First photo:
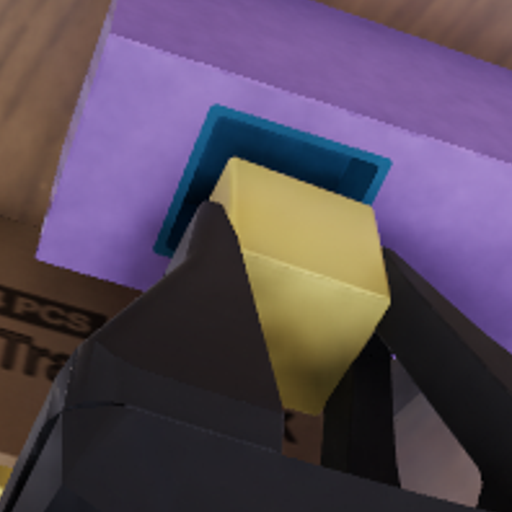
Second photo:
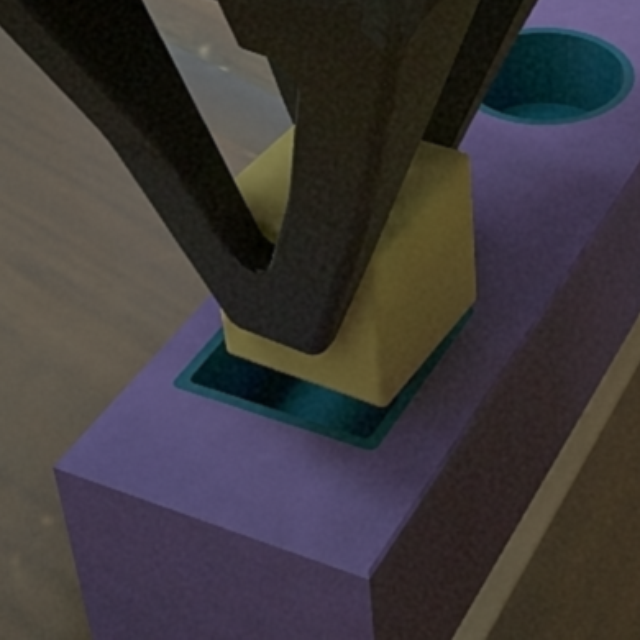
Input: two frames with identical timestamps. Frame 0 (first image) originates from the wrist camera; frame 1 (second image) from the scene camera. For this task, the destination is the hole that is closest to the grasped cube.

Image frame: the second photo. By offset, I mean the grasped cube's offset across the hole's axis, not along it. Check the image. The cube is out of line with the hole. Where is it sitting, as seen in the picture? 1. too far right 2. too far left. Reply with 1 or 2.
1
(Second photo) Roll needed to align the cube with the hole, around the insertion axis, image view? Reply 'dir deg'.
ccw 3.6
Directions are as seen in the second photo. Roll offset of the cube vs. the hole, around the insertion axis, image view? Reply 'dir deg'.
cw 3.6
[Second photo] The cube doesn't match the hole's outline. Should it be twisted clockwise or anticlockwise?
anticlockwise
